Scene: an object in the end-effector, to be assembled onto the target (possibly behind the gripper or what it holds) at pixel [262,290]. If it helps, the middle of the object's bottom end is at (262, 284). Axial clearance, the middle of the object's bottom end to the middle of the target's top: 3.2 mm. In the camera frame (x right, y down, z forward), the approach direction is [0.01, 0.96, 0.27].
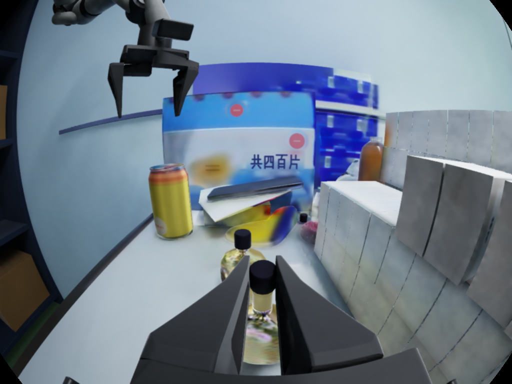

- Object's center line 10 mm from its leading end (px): (263, 273)
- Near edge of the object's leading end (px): (262, 295)
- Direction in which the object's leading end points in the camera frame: [0.01, 0.89, 0.45]
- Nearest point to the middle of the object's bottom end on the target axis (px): (262, 286)
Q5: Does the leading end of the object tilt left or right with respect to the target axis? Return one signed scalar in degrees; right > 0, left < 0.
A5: 0
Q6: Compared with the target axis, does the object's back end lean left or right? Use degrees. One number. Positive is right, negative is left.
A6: 0
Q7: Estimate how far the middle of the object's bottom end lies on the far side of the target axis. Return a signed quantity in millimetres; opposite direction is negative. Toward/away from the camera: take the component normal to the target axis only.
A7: 2
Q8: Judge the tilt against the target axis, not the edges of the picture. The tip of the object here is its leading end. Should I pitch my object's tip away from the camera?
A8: No.
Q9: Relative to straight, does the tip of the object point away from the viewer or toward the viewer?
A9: away
